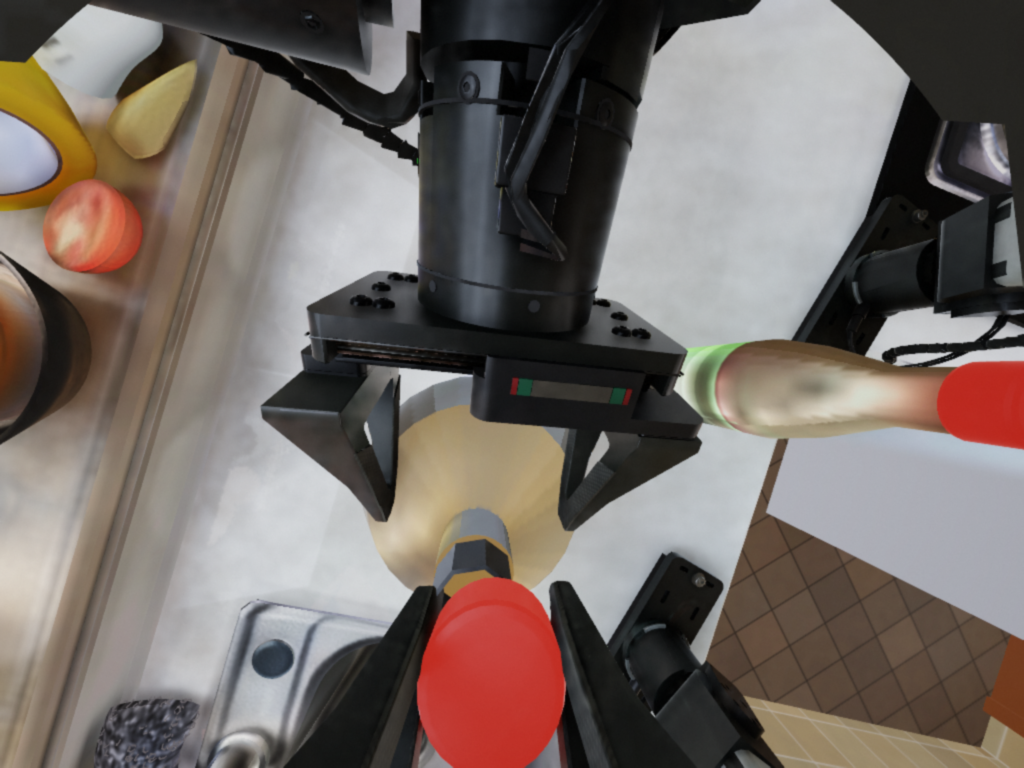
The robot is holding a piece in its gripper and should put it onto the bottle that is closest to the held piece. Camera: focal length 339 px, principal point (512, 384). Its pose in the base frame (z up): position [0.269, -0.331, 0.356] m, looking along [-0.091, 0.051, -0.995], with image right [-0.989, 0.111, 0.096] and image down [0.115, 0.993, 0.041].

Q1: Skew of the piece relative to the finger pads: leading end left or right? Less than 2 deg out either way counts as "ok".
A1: ok

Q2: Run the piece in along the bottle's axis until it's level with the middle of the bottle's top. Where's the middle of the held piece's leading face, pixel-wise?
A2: (491, 607)

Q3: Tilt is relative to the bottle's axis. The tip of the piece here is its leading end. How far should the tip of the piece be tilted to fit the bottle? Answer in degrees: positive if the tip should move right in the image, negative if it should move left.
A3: -3°

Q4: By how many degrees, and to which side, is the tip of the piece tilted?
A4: 3° to the right

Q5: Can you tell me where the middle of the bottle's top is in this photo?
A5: (473, 607)

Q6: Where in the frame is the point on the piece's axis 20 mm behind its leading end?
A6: (491, 689)

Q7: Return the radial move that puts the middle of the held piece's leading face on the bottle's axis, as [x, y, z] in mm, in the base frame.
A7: [5.3, -1.0, 0.0]

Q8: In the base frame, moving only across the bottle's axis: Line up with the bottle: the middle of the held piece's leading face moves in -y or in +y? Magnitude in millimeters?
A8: -y, 1.0 mm

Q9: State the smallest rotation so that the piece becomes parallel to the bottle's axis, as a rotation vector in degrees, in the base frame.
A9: [-16, -1, 0]

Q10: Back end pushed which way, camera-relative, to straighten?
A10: Away from the camera.

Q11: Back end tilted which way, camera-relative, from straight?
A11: Toward the camera.

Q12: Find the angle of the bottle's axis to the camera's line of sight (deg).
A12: 36 deg

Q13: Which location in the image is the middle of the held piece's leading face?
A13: (492, 641)

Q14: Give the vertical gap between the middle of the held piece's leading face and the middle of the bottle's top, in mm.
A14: 12.9 mm

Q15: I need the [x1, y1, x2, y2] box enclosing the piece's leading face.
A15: [433, 575, 551, 712]

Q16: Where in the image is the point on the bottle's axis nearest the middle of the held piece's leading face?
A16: (472, 641)

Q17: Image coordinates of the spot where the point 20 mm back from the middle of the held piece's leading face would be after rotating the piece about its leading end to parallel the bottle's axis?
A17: (496, 718)

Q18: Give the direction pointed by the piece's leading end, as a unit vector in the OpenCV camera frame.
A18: [-0.04, 0.24, 0.97]

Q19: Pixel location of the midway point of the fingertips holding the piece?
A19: (493, 598)
